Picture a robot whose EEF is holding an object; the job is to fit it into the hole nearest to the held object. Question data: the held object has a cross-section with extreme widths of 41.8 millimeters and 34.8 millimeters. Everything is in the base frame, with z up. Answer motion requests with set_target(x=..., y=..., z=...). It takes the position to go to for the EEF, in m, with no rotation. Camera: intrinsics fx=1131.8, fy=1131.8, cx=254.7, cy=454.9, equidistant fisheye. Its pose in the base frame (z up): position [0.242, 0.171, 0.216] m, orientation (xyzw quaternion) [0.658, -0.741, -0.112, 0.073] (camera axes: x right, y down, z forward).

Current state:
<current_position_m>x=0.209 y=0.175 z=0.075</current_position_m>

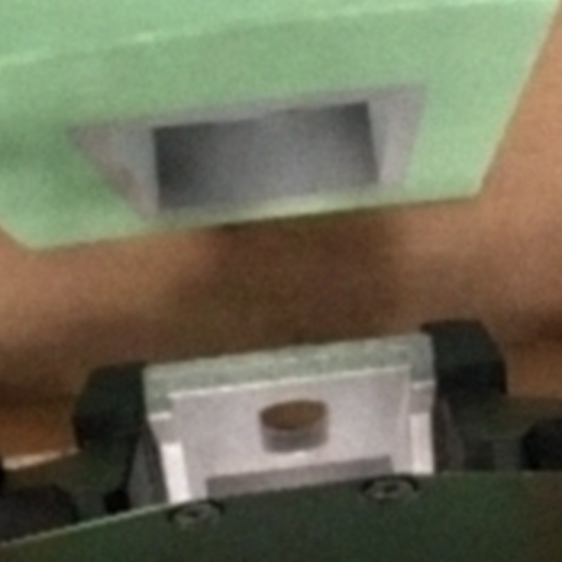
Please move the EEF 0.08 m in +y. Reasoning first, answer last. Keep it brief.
Now at x=0.209 y=0.175 z=0.075
Move by x=0.000 y=0.080 z=0.000
x: 0.209 + 0.000 = 0.209
y: 0.175 + 0.080 = 0.255
z: 0.075 + 0.000 = 0.075
Final answer: set_target(x=0.209, y=0.255, z=0.075)
